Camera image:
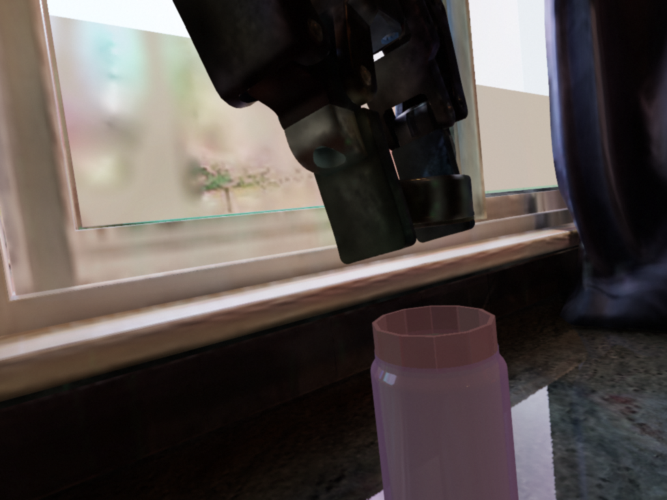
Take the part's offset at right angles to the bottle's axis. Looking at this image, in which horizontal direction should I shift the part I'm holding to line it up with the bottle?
To the right.
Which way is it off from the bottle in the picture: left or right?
Left
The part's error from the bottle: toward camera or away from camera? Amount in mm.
Away from camera, 3 mm.
